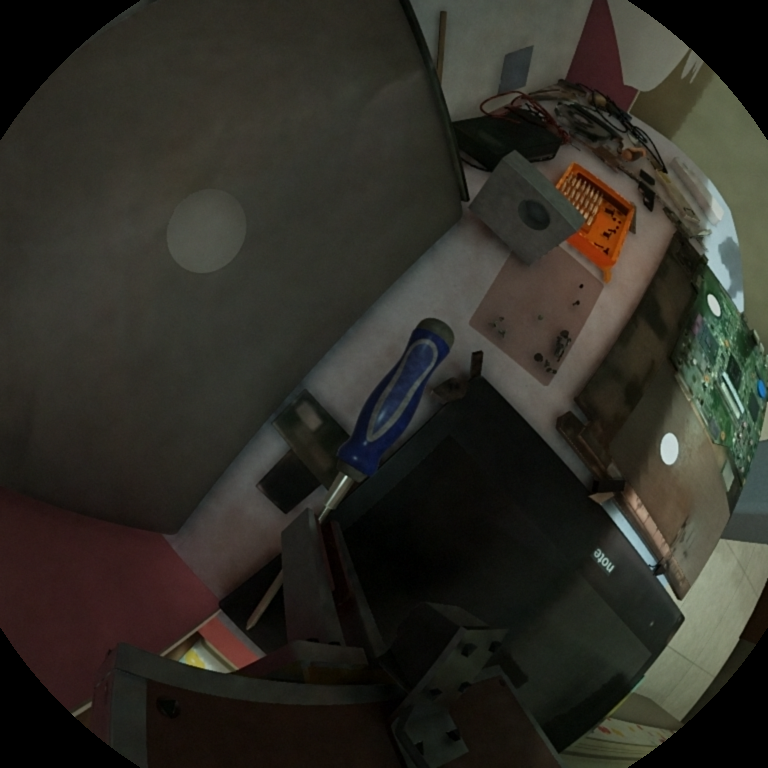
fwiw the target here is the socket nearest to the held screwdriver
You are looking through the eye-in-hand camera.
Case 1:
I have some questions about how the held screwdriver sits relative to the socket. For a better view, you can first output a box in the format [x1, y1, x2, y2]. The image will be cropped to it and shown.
[230, 70, 640, 480]
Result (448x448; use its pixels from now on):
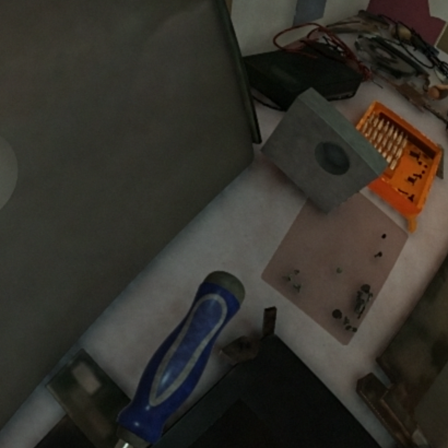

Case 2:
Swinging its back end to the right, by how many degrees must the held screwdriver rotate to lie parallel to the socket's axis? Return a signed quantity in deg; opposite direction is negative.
-10

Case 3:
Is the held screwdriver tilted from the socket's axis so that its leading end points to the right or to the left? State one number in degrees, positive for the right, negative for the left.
-10

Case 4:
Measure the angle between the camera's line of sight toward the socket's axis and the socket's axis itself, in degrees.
40°

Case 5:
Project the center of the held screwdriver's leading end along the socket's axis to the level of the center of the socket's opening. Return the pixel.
(338, 163)

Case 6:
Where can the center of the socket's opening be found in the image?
(331, 158)

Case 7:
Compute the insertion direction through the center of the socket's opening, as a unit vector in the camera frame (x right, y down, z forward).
[0.68, -0.72, 0.15]

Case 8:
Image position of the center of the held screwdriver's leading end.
(230, 279)

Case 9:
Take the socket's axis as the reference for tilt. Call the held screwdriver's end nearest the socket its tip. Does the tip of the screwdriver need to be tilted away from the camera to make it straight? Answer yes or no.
no

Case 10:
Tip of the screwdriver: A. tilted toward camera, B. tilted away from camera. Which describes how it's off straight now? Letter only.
B

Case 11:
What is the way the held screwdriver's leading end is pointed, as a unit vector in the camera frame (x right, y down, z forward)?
[0.52, -0.81, 0.26]

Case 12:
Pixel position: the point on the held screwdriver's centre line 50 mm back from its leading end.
(180, 361)
